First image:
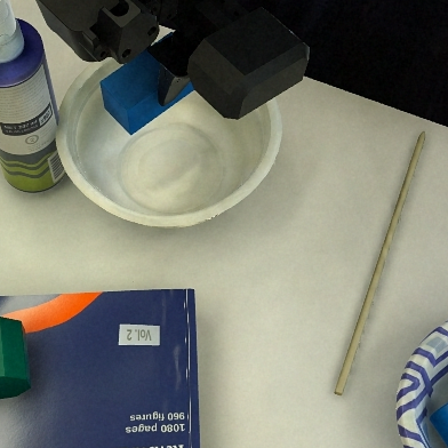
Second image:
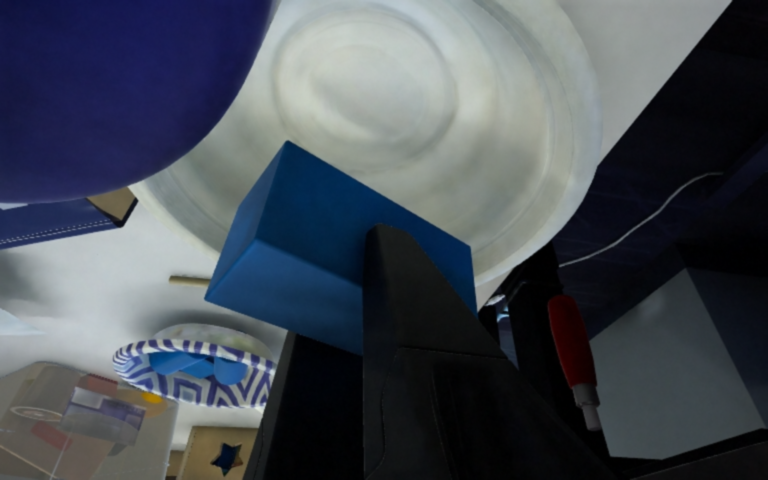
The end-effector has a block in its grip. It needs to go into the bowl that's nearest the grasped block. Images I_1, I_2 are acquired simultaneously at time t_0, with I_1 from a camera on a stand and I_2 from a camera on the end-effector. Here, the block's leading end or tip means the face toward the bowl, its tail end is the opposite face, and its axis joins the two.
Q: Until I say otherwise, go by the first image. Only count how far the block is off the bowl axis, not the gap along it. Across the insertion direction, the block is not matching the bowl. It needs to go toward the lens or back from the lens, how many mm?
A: Toward the lens, 7.3 mm.
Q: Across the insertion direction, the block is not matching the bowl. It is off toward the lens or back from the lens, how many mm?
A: Back from the lens, 7.3 mm.
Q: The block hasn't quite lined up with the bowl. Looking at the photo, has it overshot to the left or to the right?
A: It has overshot to the left.
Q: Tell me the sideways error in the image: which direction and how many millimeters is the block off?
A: Left, 8.9 mm
